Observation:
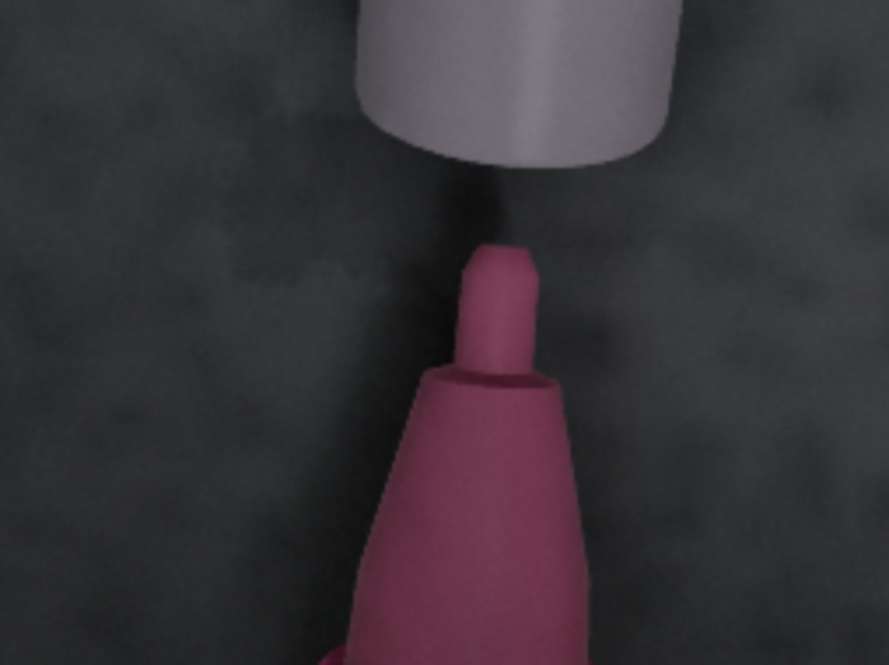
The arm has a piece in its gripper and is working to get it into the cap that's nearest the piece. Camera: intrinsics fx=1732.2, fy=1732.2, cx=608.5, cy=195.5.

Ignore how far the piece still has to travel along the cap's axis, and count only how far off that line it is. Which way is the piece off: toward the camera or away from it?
Toward the camera, 2 mm.
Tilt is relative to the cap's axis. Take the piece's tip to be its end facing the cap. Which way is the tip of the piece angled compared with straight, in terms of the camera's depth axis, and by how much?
Away from the camera, 23°
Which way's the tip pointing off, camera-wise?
Away from the camera.
